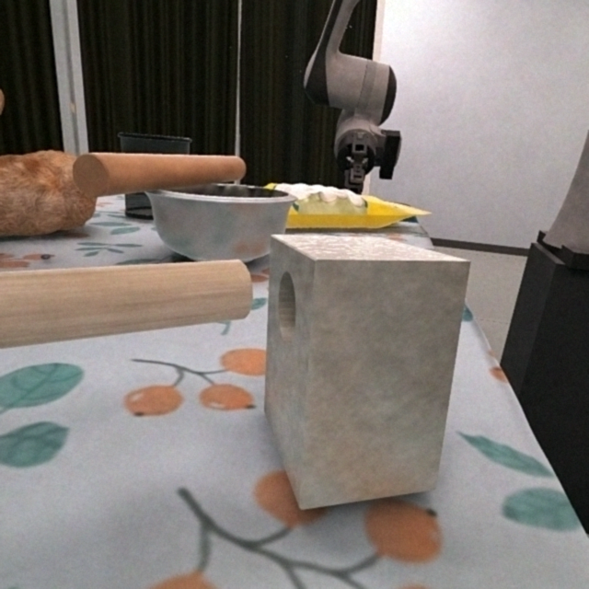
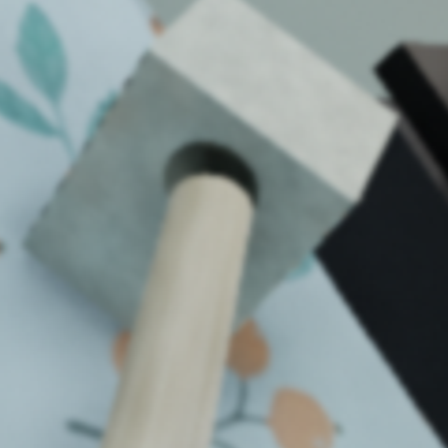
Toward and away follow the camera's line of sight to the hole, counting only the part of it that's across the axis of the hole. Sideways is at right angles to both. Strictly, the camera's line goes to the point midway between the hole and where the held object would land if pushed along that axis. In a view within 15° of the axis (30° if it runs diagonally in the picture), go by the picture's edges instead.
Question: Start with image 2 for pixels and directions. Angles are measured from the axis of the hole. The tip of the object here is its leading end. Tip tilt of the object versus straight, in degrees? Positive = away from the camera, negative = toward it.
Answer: -2°

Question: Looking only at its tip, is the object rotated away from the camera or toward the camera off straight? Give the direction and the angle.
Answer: Toward the camera, 2°

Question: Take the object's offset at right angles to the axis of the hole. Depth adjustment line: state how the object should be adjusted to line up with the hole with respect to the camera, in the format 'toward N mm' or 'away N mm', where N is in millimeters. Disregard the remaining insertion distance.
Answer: away 6.3 mm

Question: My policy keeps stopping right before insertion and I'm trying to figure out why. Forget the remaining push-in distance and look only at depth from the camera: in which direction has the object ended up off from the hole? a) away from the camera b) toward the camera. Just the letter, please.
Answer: b

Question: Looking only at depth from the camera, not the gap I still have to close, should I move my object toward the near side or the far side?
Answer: Toward the far side.

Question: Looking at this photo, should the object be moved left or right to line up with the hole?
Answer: It should be moved left.

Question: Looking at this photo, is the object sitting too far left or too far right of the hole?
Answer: It's sitting too far right.

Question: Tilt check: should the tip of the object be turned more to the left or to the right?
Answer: right

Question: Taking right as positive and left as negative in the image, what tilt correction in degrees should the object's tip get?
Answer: 14°

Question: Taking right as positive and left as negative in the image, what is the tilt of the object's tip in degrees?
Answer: -14°
